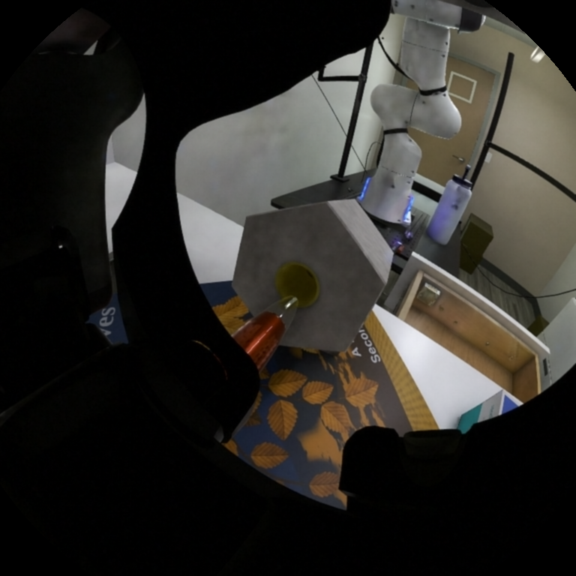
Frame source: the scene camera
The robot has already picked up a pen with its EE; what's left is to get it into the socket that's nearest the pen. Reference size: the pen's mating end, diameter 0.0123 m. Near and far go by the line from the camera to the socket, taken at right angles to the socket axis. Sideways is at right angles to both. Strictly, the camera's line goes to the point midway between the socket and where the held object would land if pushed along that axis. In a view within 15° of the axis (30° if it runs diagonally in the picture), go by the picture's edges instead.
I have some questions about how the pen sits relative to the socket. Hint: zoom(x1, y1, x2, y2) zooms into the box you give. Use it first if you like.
zoom(210, 200, 370, 360)
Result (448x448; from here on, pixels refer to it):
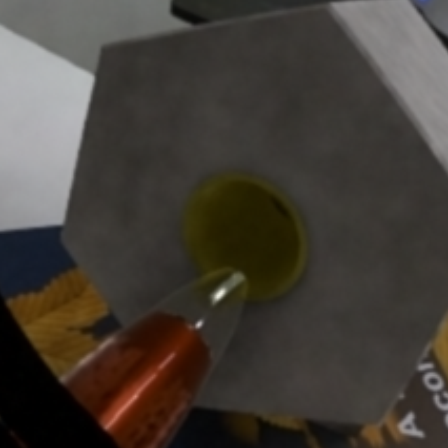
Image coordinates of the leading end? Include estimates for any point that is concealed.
x=234, y=279
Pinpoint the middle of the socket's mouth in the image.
x=242, y=239
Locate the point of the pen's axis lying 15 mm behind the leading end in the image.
x=173, y=347
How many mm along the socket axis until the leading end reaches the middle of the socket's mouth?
1 mm
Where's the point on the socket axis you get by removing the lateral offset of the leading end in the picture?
x=240, y=240
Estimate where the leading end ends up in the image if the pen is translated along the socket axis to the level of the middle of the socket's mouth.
x=237, y=277
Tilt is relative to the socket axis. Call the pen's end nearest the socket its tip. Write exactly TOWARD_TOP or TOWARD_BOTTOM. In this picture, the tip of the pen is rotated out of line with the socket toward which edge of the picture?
TOWARD_TOP
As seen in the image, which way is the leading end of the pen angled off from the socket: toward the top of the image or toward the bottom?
top
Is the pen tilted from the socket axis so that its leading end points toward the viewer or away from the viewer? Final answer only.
Toward
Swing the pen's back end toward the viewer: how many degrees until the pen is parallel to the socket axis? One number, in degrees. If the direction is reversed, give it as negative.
7
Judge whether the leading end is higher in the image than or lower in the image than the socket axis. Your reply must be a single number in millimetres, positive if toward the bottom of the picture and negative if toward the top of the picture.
3
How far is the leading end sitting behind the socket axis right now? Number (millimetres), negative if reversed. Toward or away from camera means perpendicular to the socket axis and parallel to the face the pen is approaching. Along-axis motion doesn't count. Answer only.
4
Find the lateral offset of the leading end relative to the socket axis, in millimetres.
5
